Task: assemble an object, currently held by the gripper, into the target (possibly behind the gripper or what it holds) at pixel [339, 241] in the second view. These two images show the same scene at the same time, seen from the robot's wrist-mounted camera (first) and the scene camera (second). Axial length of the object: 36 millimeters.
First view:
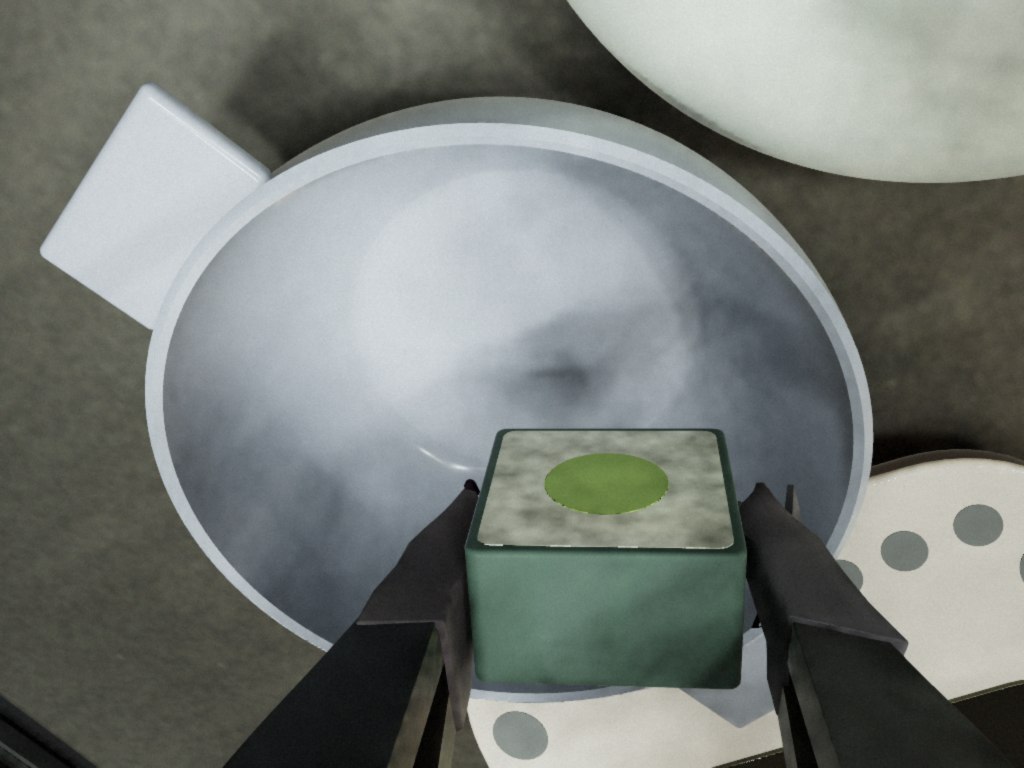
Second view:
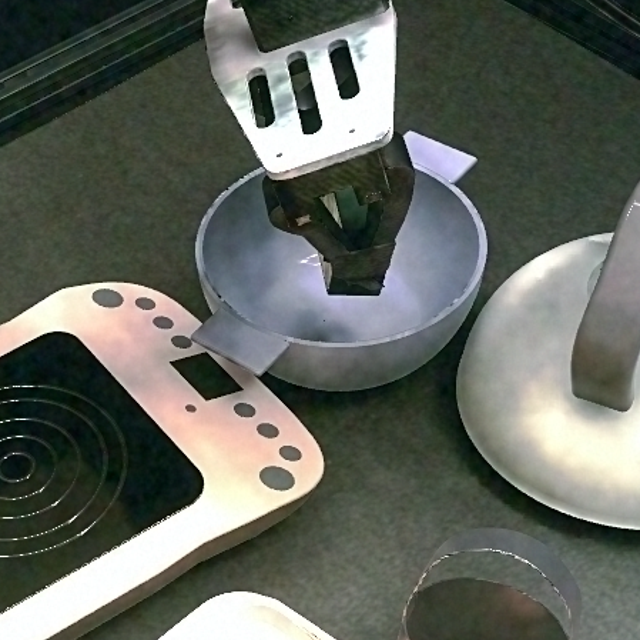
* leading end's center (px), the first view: [609, 485]
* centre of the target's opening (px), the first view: [498, 474]
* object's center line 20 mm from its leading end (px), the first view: [607, 553]
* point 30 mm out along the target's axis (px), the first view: [477, 607]
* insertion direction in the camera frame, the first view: [0.09, -0.56, 0.82]
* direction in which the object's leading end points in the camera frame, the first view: [0.11, -0.40, 0.91]
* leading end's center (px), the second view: [346, 267]
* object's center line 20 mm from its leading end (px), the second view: [355, 230]
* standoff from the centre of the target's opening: 2.7 mm
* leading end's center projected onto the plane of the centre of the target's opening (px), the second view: [346, 271]
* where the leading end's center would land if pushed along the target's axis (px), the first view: [610, 474]

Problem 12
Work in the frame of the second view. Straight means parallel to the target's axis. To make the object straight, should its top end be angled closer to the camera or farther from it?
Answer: It should be angled closer to the camera.

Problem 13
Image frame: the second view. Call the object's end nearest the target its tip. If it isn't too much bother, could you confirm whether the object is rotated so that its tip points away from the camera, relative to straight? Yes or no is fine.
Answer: No

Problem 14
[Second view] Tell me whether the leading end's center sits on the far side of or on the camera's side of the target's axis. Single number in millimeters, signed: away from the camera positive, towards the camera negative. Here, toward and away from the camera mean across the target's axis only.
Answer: -18.5

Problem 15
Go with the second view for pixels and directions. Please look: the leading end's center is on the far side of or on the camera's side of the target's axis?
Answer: camera's side

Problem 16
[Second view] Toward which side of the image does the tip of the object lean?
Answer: Left

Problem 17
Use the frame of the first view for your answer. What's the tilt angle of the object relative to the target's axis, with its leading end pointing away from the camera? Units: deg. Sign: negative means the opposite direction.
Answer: 11

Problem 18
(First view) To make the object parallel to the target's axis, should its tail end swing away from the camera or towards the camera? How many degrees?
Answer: 11° away
